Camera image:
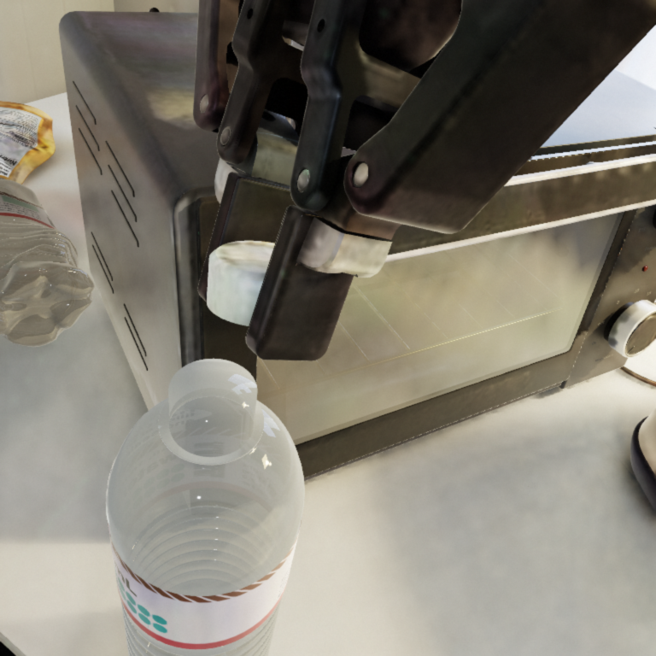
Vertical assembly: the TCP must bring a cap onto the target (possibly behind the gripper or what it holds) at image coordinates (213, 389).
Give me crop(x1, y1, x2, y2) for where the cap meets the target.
crop(110, 240, 400, 530)
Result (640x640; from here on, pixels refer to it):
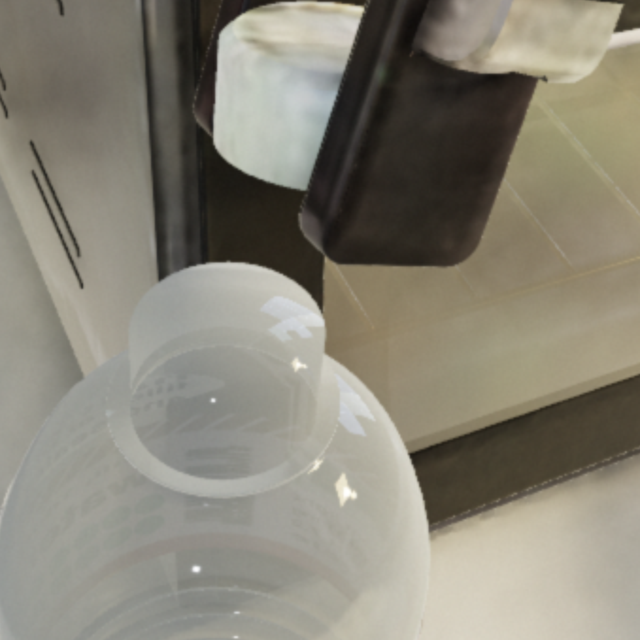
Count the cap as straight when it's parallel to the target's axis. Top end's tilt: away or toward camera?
away
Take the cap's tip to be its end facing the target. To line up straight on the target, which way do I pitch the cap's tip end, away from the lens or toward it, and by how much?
Away from the lens, 15°
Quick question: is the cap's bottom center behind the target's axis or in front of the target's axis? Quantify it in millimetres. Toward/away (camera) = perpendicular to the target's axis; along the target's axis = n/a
13 mm behind
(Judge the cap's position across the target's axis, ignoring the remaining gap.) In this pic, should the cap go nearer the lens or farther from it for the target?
Nearer
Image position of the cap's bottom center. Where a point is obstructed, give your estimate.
[325, 143]
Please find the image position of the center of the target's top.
[228, 330]
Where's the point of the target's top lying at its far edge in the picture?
[235, 261]
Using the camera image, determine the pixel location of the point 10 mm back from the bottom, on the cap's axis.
[333, 67]
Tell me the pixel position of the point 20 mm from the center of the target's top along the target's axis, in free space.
[233, 211]
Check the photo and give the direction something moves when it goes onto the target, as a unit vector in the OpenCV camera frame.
[-0.15, 0.74, 0.65]
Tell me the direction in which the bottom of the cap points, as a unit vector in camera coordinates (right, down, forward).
[-0.14, 0.89, 0.44]
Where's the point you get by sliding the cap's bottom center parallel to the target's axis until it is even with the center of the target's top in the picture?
[313, 262]
